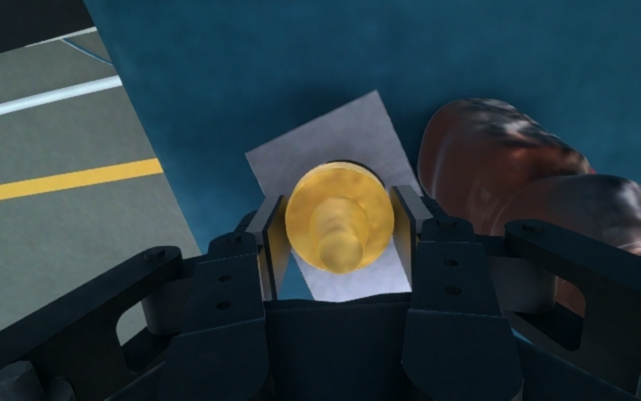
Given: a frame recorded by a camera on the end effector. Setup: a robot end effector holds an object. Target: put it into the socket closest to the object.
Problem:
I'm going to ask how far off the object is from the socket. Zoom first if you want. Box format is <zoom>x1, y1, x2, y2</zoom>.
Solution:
<zoom>220, 80, 410, 270</zoom>
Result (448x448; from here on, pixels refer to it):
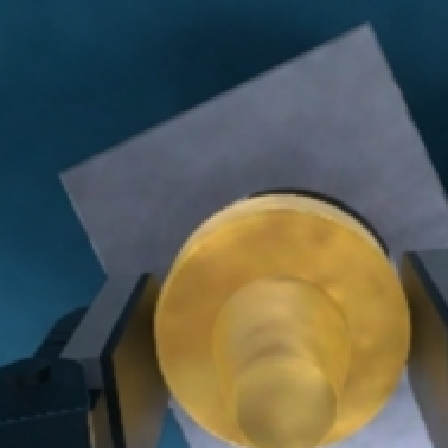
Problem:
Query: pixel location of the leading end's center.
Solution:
(281, 307)
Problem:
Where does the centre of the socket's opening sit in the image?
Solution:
(287, 301)
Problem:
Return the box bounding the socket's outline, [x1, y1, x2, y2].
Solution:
[177, 189, 400, 409]
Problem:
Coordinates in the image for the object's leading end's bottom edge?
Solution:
(280, 414)
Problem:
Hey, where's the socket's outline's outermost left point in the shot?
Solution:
(176, 299)
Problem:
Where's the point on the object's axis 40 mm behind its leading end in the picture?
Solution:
(282, 395)
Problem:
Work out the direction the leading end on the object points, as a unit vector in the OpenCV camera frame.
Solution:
[0.04, -0.25, 0.97]
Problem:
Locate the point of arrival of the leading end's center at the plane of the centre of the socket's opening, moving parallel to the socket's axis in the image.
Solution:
(284, 300)
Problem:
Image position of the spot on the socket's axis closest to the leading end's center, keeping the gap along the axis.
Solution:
(284, 308)
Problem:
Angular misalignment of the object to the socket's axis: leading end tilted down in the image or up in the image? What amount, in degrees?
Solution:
up, 6 degrees
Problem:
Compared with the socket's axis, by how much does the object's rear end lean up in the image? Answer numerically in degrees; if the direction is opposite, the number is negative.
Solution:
-6
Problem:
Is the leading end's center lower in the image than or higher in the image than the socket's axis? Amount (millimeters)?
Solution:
higher, 0.1 mm
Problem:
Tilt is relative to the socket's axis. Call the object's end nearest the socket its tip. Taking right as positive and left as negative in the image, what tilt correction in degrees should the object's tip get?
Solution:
4°
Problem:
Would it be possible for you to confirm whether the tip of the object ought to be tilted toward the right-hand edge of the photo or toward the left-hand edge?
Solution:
It ought to be tilted toward the right-hand edge.
